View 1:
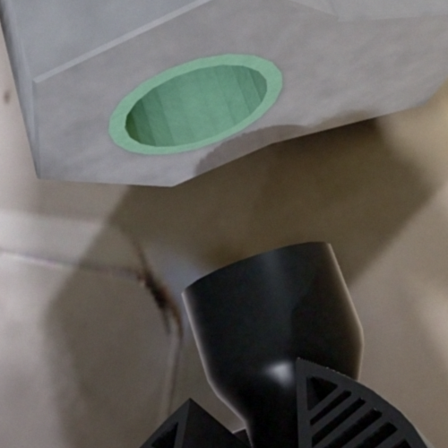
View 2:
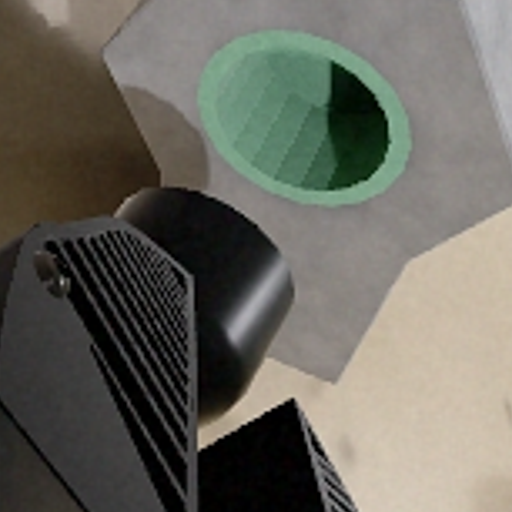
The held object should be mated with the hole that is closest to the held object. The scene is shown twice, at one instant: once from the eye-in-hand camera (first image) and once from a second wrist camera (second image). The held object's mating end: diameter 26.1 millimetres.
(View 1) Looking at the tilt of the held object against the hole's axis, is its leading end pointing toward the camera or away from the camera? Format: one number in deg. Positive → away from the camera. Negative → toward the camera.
-3
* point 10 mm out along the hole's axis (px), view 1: x=214, y=156
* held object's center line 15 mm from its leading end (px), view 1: x=286, y=358
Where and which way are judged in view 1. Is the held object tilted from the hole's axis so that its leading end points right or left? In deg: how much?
right, 1°
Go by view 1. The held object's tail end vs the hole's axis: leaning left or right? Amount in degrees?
left, 1°
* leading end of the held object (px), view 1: x=256, y=271
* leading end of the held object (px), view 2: x=201, y=263
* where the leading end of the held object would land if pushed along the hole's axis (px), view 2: x=278, y=122
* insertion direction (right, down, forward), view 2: [0.45, -0.61, 0.65]
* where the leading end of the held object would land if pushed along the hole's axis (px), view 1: x=201, y=116
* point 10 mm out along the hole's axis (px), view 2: x=277, y=164
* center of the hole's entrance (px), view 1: x=197, y=108
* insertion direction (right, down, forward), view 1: [-0.31, -0.87, 0.39]
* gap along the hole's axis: 31 mm
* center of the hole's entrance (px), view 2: x=299, y=122
